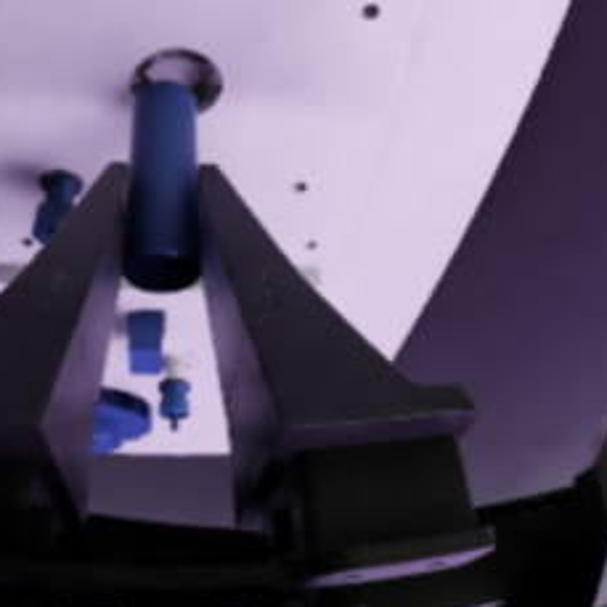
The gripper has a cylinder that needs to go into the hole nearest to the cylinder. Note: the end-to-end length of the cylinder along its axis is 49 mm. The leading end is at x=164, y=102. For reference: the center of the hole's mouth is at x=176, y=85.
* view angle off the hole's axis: 41 degrees
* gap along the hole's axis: 2.7 mm
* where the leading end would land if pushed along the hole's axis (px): x=164, y=95
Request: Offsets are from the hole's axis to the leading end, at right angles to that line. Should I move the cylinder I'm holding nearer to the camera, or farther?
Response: I should move it nearer.
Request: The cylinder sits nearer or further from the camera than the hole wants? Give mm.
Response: Further, 3.4 mm.
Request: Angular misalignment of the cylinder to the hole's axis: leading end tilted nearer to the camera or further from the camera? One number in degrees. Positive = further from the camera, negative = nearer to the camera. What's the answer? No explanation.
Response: -1
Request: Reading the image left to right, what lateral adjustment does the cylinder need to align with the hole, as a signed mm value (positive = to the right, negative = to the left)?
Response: +3.0 mm
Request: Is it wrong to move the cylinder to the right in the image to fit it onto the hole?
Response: No
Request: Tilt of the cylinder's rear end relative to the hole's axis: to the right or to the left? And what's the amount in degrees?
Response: 0 degrees
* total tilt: 1 degree
